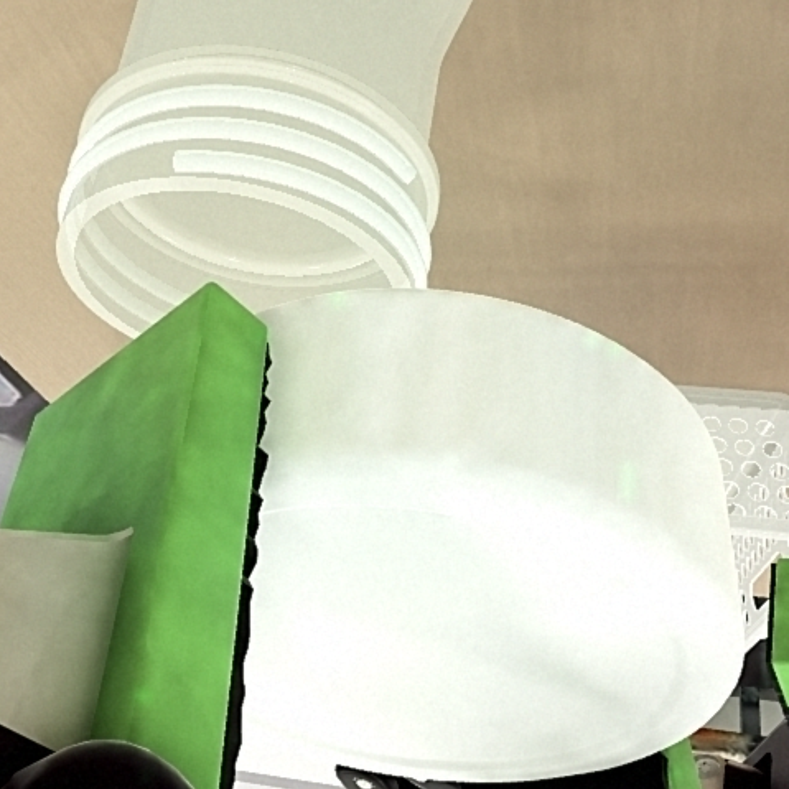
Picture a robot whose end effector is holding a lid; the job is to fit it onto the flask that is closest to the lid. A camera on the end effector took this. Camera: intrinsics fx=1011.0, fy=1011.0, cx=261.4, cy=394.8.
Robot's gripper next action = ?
Tilt the lid's rear end 15 deg to the far side, pivoting on its leading end. Move the lid 23.5 mm left and 16.6 mm to the far side. Then slide it straight on.

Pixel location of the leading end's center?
[416, 488]

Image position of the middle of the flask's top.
[233, 290]

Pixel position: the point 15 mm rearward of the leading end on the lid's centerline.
[402, 625]

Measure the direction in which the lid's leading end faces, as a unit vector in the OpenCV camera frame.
[0.18, -0.75, 0.64]

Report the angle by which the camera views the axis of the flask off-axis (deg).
60 deg

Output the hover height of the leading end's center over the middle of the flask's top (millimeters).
28.5 mm

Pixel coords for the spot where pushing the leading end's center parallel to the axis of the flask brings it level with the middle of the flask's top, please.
[445, 246]

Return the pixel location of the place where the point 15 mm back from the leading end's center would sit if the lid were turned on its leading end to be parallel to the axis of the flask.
[399, 640]
